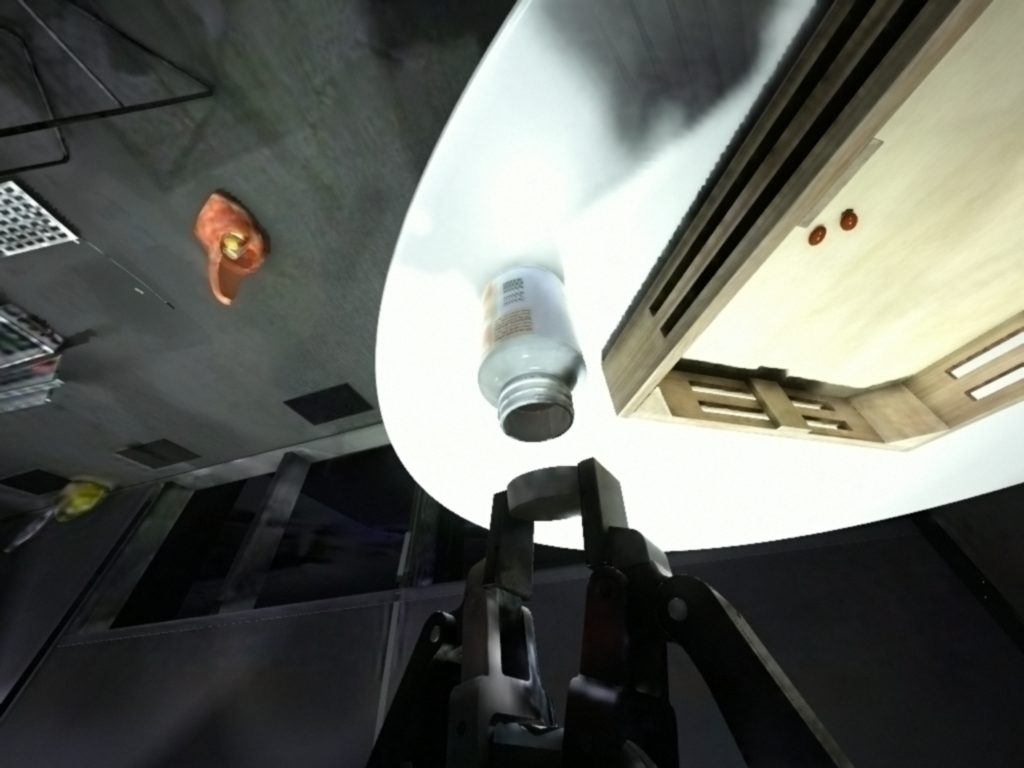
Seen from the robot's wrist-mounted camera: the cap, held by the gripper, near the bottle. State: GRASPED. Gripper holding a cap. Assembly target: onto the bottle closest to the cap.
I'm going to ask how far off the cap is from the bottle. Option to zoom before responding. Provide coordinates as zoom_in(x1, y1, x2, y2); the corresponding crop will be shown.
zoom_in(460, 340, 640, 520)
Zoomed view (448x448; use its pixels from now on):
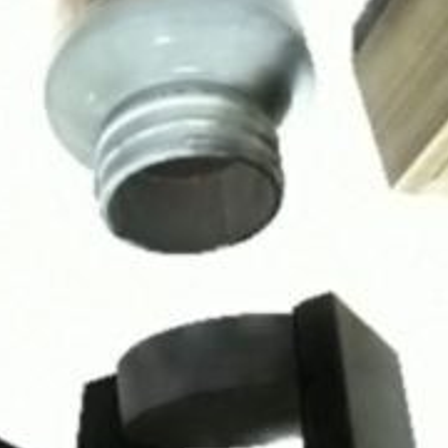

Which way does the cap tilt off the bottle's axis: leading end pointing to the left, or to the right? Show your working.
Leading end at (232, 356)
10 mm back along its center line: (242, 416)
If it were straight, that would be at (240, 414)
The difference has a component of 2.1 px to the right
At about 6.15 px/mm, that's 2.1 / 6.15 = 0.3 mm
Its rear end leans asin(0.3 / 10) = 2° that way, so its leading end points to the left
So: Left

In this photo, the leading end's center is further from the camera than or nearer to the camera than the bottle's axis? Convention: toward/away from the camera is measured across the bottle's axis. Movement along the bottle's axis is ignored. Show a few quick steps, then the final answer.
Leading end at (232, 356), bottle at (191, 207)
Gap along the axis ≈ 26.8 mm
Pushed straight on, it lands at (216, 224)
Its miss has a component of 19.4 px further from the camera
Scale that way ≈ 2.93 px/mm
Offset = 19.4 / 2.93 = 6.6 mm
So: Further

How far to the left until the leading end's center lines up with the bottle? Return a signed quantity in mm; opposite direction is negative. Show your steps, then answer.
Leading end at (232, 356), bottle at (191, 207)
Gap along the axis ≈ 26.8 mm
Pushed straight on, it lands at (216, 224)
Its miss has a component of 22.9 px to the right
Scale that way ≈ 5.3 px/mm
Offset = 22.9 / 5.3 = 4.3 mm
So: 4.3

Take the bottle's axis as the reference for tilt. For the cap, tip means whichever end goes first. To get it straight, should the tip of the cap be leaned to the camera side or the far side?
Lean it 6° to the far side.

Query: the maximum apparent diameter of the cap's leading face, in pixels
236 px

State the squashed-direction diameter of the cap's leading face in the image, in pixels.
76 px

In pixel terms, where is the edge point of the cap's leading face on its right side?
(350, 341)

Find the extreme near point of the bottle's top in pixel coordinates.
(183, 150)

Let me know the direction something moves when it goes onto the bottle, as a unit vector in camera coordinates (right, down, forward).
[-0.04, -0.75, 0.66]

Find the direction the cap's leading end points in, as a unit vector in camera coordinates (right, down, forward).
[-0.09, -0.81, 0.57]

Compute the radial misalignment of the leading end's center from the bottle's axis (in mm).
7.9 mm
